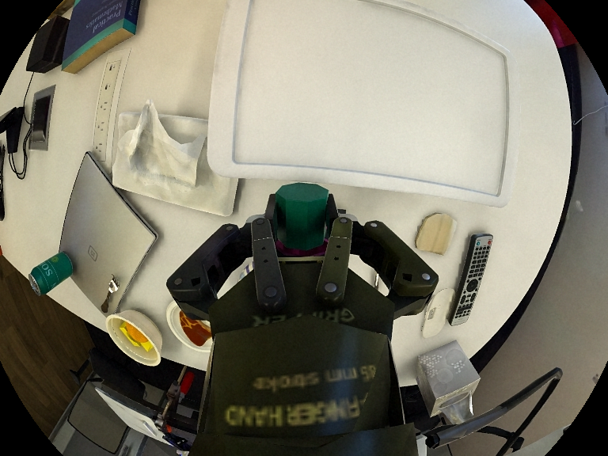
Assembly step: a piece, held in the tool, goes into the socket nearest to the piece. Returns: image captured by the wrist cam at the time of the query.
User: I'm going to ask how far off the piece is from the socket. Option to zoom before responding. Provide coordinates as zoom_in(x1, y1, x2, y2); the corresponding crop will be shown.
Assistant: zoom_in(250, 170, 360, 280)
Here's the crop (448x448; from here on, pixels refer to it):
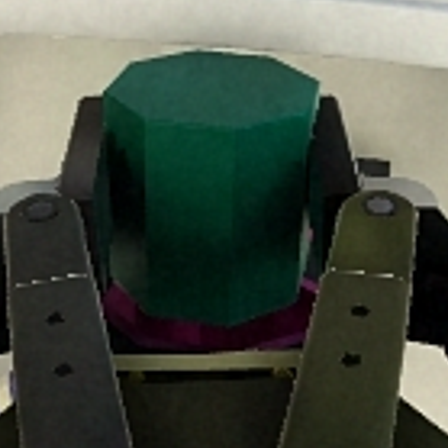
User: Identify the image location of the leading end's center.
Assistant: (210, 270)
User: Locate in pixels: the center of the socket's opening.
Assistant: (218, 302)
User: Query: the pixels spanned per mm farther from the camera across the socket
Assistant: 1.9
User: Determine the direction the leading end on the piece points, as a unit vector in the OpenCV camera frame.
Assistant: [-0.02, 0.86, 0.51]
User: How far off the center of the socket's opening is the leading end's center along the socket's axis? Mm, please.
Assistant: 7.8 mm
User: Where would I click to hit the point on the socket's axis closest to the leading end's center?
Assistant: (219, 267)
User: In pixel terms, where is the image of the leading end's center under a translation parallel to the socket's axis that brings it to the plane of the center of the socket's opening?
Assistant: (209, 305)
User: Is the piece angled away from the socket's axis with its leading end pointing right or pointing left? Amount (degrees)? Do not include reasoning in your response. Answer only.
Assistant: 0.0°
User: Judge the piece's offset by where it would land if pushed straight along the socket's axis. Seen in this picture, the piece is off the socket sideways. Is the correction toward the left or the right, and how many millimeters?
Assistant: Toward the right, 1.9 mm
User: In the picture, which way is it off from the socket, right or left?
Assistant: left
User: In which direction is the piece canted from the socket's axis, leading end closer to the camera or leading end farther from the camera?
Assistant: farther
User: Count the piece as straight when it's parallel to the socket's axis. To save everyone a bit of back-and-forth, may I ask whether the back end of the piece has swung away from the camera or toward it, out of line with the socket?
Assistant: Toward
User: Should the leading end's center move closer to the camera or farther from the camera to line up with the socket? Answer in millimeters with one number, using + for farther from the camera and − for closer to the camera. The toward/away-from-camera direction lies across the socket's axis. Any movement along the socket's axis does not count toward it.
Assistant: 1.7
